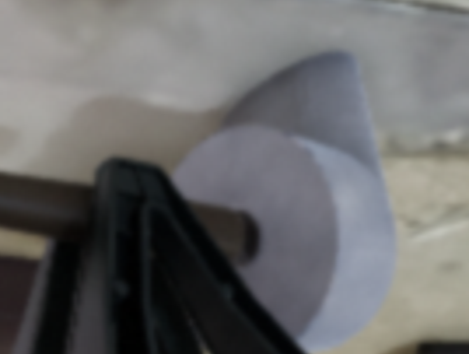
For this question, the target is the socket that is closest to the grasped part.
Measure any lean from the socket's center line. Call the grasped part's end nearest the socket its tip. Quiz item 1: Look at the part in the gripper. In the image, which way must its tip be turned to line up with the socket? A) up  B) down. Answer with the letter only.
A
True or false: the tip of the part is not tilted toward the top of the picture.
True
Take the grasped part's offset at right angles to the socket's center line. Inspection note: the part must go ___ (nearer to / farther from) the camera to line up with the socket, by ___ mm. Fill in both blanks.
Farther from, 5.4 mm
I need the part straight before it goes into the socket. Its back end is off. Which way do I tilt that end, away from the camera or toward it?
Toward the camera.
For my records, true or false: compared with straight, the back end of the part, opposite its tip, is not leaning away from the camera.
False
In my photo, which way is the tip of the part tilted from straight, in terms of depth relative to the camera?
Toward the camera
